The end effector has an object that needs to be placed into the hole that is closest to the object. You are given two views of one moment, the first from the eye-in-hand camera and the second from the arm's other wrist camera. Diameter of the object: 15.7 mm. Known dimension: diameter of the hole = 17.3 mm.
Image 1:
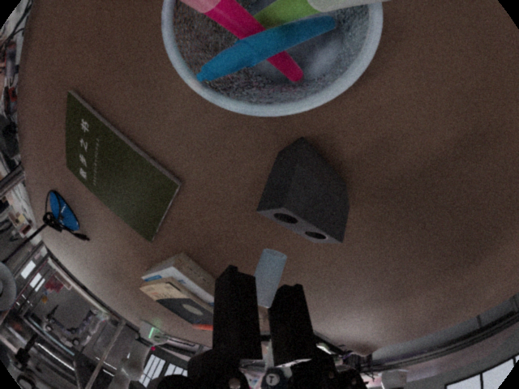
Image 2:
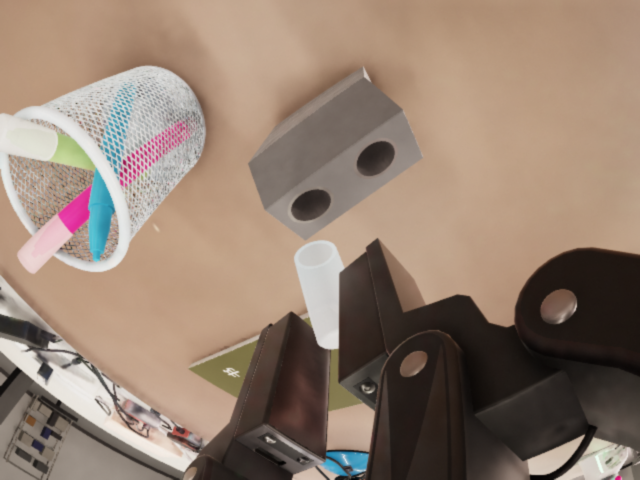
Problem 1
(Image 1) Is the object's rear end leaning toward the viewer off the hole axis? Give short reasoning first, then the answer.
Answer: If it were straight, the object would be seen about 82° from end-on
It's seen about 76° from end-on
Its rear end leans 82 - 76 = 6° toward the viewer, so its leading end points away from the viewer
Answer: Yes
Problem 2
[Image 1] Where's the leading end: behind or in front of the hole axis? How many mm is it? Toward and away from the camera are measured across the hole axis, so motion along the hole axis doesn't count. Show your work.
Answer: Image 1: leading end at [274, 253], hole at [285, 218]
Image 2: leading end at [315, 255], hole at [311, 205]
Let g be the gap along the axis, d the offset away from image 1's camera, and s the offset to the right in image 1
s ≈ 0.2 mm
In image 1 it looks 22.5 mm out along the axis: 0.95 g + 0.3 d = 22.5
In image 2 it looks -6.5 mm across the axis (right is positive): 0.77 d + 0.63 s = -6.5
Solving: g = 26.4 mm, d = -8.6 mm
Answer: 8.6 mm in front
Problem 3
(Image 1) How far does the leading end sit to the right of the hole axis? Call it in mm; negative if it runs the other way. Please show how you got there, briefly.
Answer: Leading end at [274, 253], hole at [285, 218]
Gap along the axis ≈ 26.4 mm
Pushed straight in, it lands at [287, 214]
Its miss has a component of 0.2 px to the right
Scale that way ≈ 1.51 px/mm
Offset = 0.2 / 1.51 = 0.1 mm
Answer: 0.1
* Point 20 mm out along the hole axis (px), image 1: [277, 246]
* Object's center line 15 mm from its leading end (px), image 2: [327, 290]
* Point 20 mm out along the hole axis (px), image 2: [329, 241]
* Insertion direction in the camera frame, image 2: [-0.36, -0.73, 0.58]
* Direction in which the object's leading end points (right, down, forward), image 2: [-0.26, -0.73, 0.63]
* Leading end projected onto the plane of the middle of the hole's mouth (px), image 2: [292, 205]
